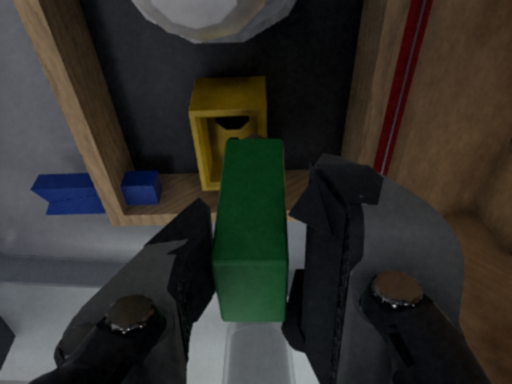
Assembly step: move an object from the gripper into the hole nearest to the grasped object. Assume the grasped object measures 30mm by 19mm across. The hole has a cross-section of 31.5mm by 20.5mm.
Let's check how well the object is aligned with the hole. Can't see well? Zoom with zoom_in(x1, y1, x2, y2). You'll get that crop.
zoom_in(140, 40, 400, 300)
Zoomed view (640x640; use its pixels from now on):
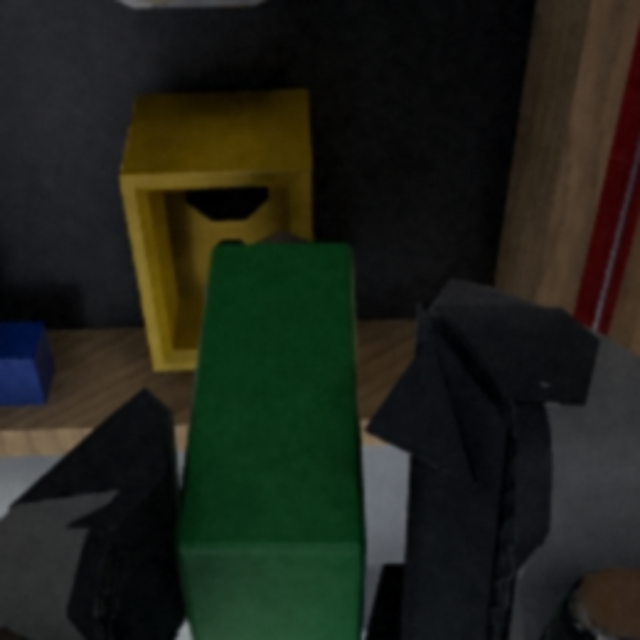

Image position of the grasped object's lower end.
(284, 288)

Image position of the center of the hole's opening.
(225, 279)

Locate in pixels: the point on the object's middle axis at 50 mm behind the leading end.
(275, 576)

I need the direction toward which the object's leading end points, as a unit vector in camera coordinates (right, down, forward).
[0.02, -0.70, 0.71]

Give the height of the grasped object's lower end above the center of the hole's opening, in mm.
5.0 mm

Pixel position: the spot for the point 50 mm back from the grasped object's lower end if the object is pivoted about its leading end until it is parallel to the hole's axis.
(288, 575)

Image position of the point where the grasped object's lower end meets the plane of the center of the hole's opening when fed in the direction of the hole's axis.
(284, 267)

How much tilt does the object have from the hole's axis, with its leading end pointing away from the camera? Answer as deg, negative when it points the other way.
0

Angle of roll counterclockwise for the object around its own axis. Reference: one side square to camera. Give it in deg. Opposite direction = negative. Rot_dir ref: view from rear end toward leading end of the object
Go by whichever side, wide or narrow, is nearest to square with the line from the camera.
3

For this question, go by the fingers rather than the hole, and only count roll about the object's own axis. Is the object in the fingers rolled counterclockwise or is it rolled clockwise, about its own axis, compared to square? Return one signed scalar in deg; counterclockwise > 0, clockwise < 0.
0

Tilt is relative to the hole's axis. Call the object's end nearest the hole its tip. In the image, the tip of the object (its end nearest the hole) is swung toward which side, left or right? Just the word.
right

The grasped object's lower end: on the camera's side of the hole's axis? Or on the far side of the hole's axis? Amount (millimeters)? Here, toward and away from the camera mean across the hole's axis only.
camera's side, 2.7 mm

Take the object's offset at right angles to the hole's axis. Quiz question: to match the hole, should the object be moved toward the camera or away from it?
Away from it
